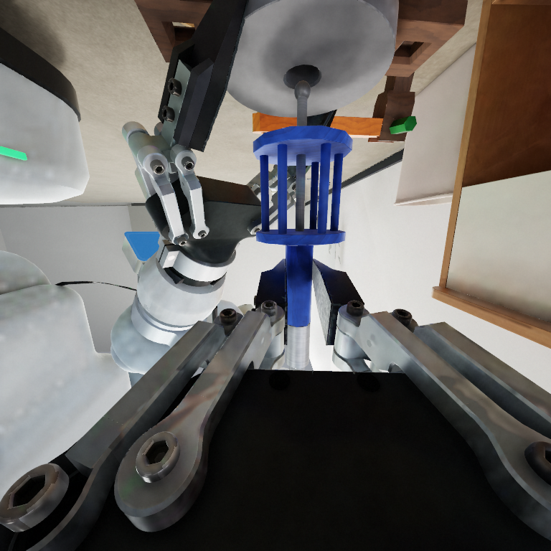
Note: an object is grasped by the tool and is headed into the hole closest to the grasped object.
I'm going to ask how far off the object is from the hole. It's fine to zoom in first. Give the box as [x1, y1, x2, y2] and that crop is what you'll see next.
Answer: [230, 20, 370, 160]
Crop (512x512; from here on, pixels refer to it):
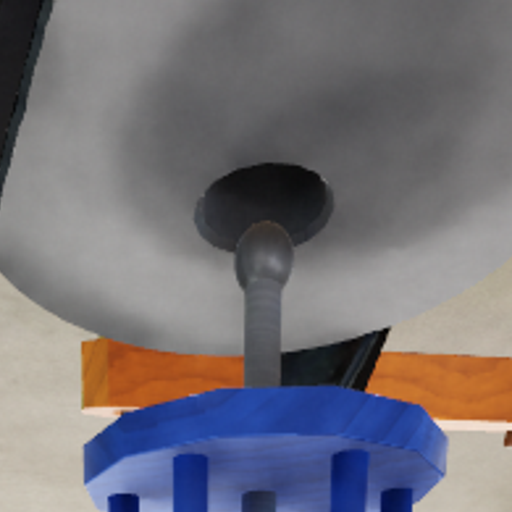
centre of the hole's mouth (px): (263, 212)
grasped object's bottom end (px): (264, 225)
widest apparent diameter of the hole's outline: 132 px
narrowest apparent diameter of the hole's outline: 84 px
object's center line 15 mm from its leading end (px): (262, 357)
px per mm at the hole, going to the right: 7.6
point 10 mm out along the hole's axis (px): (262, 299)
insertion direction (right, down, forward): [-0.02, -0.97, -0.23]
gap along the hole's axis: 3 mm
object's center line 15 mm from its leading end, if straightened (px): (263, 355)

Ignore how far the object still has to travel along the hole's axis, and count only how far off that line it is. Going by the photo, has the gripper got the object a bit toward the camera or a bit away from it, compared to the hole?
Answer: A bit toward the camera, 2 mm.

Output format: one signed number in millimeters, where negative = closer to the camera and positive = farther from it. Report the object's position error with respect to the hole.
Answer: -2

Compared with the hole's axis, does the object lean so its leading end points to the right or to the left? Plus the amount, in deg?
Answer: right, 0.7 deg

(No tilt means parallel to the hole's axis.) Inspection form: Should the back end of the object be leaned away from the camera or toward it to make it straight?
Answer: The back end should be leaned 2.1° toward the camera.
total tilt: 2.3 deg
